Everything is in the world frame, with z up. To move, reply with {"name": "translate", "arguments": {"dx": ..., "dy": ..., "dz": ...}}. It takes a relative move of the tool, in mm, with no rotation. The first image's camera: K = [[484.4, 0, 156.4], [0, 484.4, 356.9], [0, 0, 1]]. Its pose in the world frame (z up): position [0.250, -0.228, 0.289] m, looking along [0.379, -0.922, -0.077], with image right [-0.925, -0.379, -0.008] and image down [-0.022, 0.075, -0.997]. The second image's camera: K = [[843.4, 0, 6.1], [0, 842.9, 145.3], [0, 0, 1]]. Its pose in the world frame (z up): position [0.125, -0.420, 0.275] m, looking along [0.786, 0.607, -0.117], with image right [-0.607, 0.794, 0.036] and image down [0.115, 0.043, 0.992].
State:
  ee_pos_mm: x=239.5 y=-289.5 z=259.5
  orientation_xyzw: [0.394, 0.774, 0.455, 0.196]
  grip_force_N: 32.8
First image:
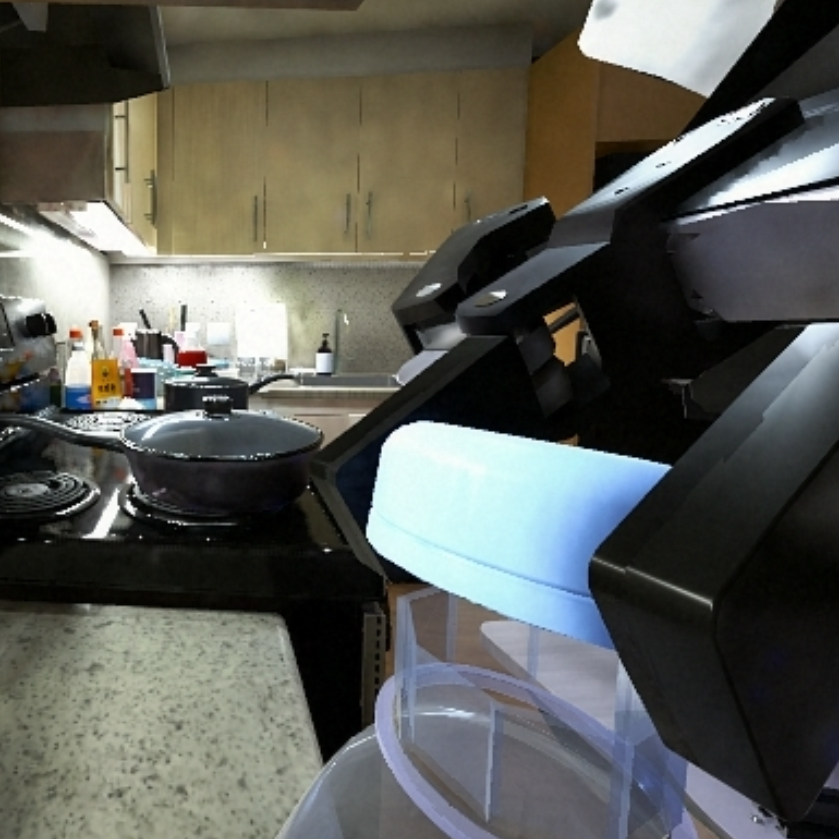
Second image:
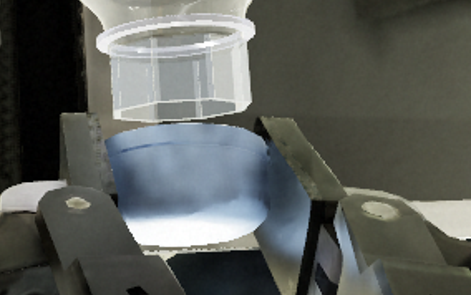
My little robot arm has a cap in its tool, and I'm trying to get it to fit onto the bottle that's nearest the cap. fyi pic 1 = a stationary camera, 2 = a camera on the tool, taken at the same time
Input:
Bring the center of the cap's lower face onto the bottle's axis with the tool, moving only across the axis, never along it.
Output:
{"name": "translate", "arguments": {"dx": -0.8, "dy": 0.5, "dz": 0.0}}
